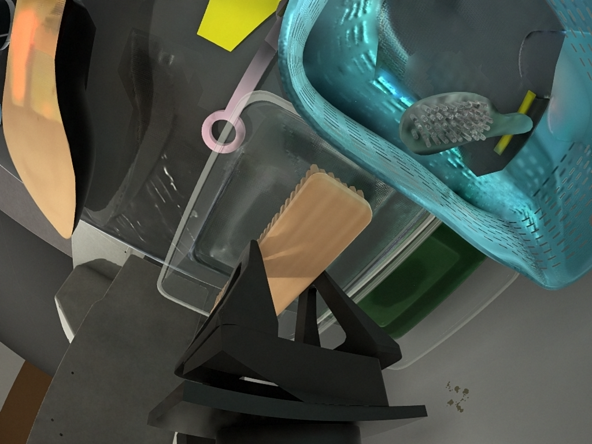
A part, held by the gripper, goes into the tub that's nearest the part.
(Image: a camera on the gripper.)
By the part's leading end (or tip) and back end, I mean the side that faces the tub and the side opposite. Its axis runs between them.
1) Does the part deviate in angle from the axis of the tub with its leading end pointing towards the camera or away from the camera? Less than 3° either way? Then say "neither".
neither
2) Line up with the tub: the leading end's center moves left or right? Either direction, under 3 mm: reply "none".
none
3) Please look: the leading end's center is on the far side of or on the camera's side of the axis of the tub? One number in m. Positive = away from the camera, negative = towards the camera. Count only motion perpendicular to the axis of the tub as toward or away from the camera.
-0.0070
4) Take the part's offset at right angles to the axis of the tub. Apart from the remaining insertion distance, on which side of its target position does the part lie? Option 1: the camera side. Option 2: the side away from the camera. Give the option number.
1
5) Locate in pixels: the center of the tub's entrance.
[275, 259]
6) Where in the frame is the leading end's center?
[277, 254]
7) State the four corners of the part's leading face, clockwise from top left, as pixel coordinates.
[315, 159], [364, 191], [253, 314], [216, 297]
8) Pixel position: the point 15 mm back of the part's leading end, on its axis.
[275, 270]
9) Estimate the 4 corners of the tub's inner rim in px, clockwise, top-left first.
[256, 80], [441, 207], [286, 346], [157, 291]
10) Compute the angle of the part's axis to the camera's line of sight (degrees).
40
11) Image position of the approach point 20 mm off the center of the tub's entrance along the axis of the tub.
[272, 281]
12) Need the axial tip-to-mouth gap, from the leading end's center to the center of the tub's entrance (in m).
0.0026
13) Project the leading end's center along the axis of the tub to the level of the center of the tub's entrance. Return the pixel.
[277, 251]
